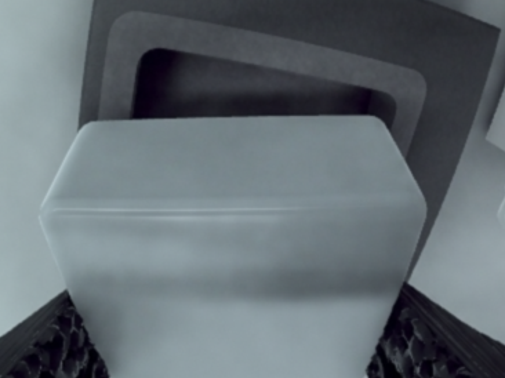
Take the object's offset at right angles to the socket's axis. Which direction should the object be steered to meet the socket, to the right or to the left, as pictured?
It should be steered to the right.

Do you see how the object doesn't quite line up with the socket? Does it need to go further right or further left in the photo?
It needs to go further right.

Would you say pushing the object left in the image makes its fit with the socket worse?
Yes

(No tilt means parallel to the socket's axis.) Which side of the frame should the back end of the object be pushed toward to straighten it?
Right

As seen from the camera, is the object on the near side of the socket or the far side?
far

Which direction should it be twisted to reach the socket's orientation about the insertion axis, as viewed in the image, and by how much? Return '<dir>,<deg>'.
clockwise,13.8

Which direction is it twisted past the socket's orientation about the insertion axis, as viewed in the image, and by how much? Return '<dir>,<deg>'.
counterclockwise,13.8

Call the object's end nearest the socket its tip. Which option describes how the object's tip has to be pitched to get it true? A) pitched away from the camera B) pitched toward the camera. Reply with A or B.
A

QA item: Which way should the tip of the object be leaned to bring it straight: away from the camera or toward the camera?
The tip should be leaned 9.5° away from the camera.

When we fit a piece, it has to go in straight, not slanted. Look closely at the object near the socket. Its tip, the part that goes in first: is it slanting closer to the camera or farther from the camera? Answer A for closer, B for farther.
A
